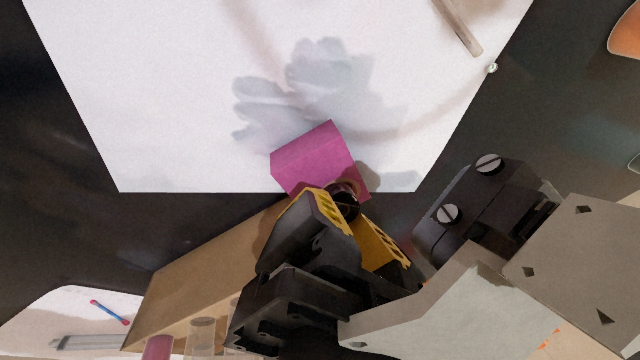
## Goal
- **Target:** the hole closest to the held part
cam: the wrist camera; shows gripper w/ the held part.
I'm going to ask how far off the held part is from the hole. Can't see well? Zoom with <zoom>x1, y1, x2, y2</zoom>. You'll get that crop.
<zoom>270, 130, 370, 230</zoom>
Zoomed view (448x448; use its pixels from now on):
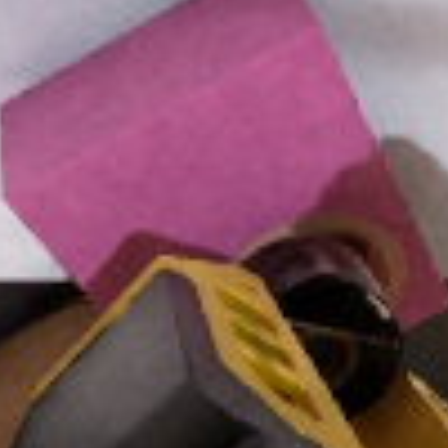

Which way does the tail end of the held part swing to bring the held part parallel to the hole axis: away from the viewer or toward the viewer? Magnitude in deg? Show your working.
If it were straight, the held part would be seen about 46° from end-on
It's seen about 30° from end-on
Its tail end leans 46 - 30 = 16° toward the viewer, so its leading end points away from the viewer
=> Away, 16°

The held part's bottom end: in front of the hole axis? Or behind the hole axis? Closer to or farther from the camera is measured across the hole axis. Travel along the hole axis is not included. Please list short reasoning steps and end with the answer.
Leading end at [297, 307], hole at [312, 293]
Gap along the axis ≈ 4.6 mm
Pushed straight in, it lands at [291, 291]
Its miss has a component of 8.9 px toward the viewer
Scale that way ≈ 3.55 px/mm
Offset = 8.9 / 3.55 = 2.5 mm
=> In front
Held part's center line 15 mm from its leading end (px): [315, 346]
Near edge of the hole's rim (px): [291, 238]
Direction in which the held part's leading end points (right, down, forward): [-0.13, -0.38, 0.91]
